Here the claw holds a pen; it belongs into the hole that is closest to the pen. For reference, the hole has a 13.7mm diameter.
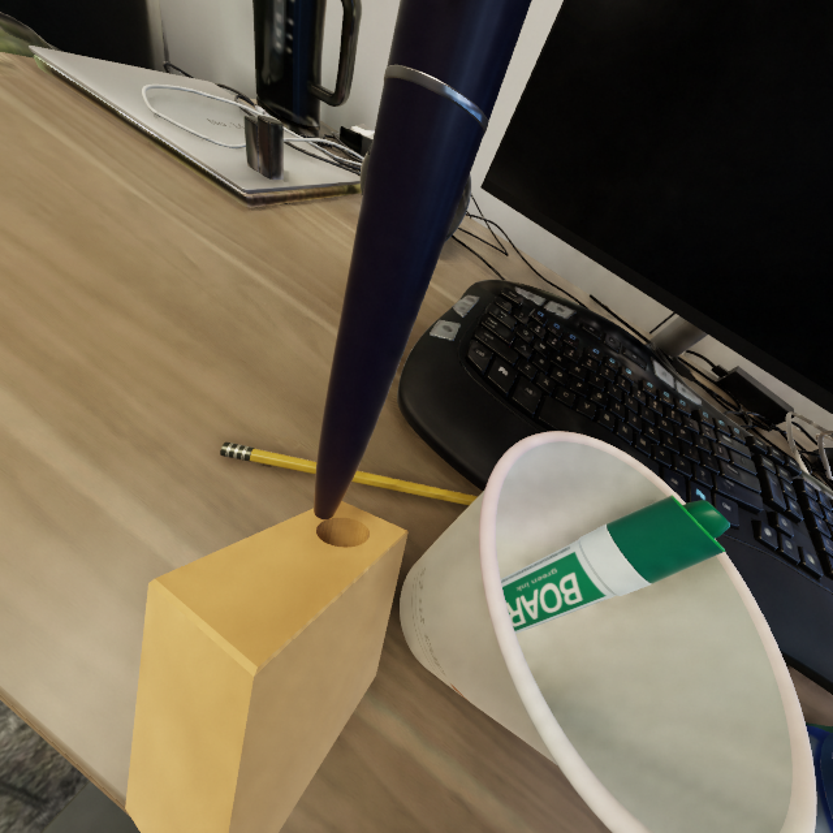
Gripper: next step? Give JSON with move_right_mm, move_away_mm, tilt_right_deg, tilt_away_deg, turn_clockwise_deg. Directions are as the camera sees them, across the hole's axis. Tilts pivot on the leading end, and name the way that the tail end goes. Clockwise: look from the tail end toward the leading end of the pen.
{"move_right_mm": 5.5, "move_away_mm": 4.0, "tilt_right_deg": -4, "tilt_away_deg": 29, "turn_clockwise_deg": 0}
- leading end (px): [325, 509]
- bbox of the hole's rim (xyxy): [316, 517, 369, 547]
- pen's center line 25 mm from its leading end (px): [345, 435]
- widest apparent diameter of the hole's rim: 54 px
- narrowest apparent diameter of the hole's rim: 30 px
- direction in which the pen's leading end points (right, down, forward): [-0.34, 0.75, 0.57]
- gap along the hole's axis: 7.4 mm
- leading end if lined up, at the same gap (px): [348, 504]
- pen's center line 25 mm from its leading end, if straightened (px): [343, 408]
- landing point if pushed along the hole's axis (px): [319, 538]
